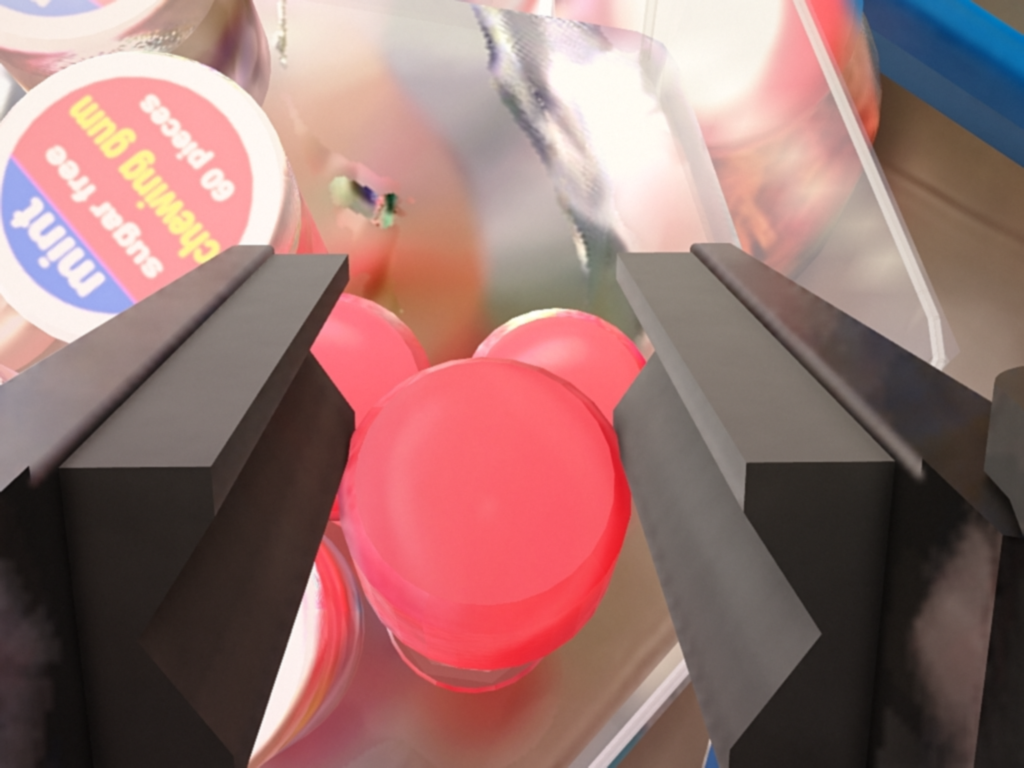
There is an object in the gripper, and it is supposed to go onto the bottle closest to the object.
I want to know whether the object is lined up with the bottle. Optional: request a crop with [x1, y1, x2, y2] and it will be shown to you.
[210, 268, 710, 768]
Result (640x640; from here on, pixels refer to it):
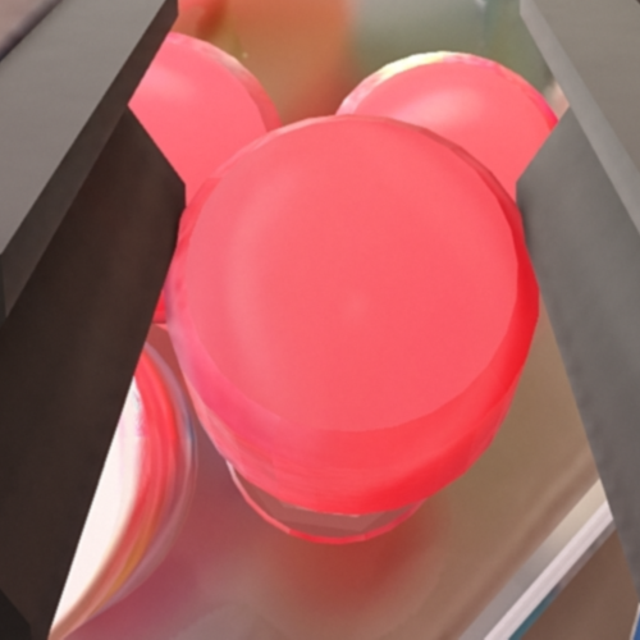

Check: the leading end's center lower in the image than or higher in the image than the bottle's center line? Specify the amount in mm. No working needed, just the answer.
Higher, 5.7 mm

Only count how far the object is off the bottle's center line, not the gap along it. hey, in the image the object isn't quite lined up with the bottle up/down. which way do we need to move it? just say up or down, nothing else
down

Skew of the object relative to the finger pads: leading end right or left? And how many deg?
0 degrees

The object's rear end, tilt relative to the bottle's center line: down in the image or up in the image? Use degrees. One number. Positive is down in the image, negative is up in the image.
-14

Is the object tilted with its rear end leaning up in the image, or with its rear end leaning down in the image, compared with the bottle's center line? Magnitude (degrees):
Up, 14 degrees

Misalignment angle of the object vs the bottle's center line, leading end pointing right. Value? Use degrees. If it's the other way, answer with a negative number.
0

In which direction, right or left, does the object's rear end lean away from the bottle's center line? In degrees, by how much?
0 degrees
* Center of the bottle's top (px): (333, 421)
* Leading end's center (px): (352, 347)
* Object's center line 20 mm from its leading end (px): (352, 265)
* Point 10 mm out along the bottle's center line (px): (331, 419)
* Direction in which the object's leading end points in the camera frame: [-0.02, 0.43, 0.90]

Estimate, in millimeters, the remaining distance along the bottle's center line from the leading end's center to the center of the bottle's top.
Unclear from nearly end-on: about 31 to 48 mm. A side view would settle it.
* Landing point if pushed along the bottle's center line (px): (353, 368)
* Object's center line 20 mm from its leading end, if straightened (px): (351, 330)
